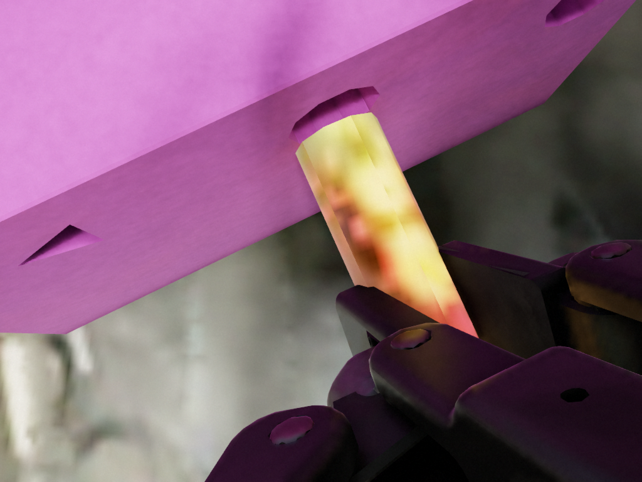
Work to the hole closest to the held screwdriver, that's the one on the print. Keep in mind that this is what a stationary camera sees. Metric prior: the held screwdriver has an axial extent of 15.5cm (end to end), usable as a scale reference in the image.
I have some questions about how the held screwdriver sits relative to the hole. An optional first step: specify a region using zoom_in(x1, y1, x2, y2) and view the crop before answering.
zoom_in(170, 10, 460, 300)
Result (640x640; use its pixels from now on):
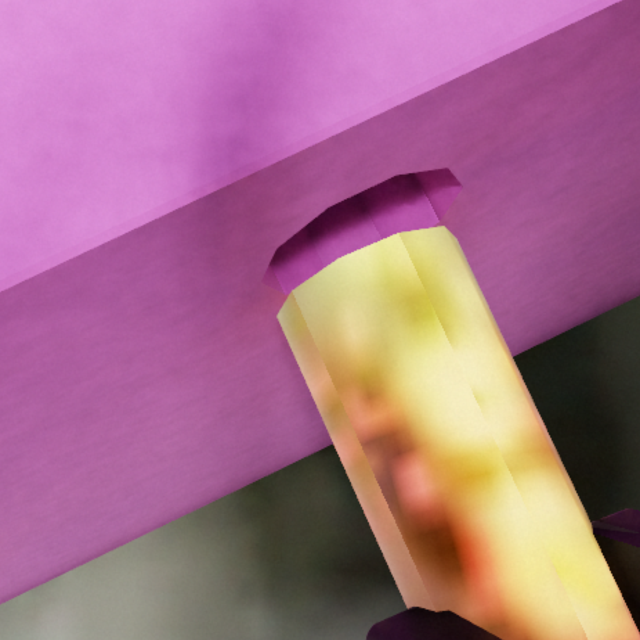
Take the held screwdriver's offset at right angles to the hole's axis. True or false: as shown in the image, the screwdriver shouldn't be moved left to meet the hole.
True
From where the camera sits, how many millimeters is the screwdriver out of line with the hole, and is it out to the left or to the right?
1.4 mm, to the left
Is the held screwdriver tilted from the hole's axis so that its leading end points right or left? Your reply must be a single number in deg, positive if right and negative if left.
3
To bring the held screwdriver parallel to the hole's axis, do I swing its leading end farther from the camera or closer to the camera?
Farther
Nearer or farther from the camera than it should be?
farther
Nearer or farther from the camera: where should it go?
nearer
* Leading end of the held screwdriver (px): (365,274)
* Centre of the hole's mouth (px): (362,234)
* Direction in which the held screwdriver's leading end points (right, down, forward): [-0.40, -0.91, 0.11]
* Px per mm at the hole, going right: 11.4
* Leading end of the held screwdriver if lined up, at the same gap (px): (372,254)
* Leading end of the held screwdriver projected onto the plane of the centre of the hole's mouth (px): (356,255)
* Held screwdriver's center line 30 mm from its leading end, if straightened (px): (516,568)
